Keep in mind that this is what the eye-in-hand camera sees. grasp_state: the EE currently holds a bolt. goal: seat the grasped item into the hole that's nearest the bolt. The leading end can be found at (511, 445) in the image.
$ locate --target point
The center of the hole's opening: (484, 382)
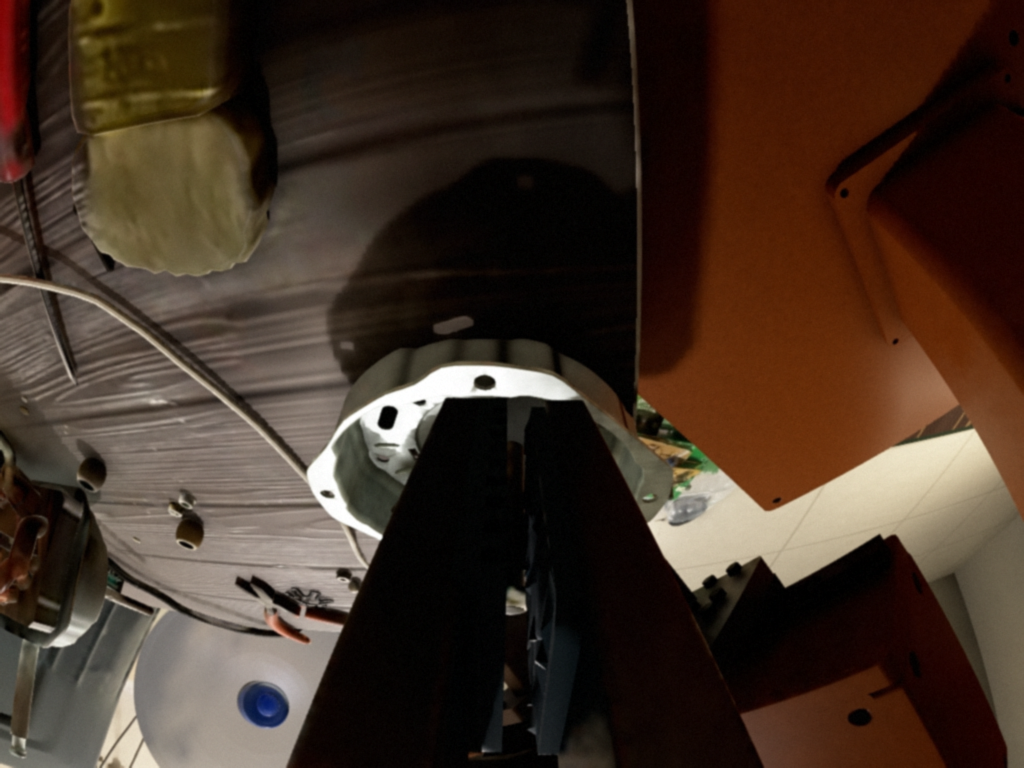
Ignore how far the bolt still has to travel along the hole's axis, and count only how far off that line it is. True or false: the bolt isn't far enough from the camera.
True

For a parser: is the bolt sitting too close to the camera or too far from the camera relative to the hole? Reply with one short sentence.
It is too close to the camera.

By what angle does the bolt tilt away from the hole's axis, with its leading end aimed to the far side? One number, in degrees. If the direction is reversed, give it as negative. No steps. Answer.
0

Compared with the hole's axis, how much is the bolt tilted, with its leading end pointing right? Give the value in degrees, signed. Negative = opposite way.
1

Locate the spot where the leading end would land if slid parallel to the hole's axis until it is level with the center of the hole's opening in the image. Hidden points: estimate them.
(511, 376)

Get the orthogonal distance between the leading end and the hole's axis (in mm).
5.6 mm
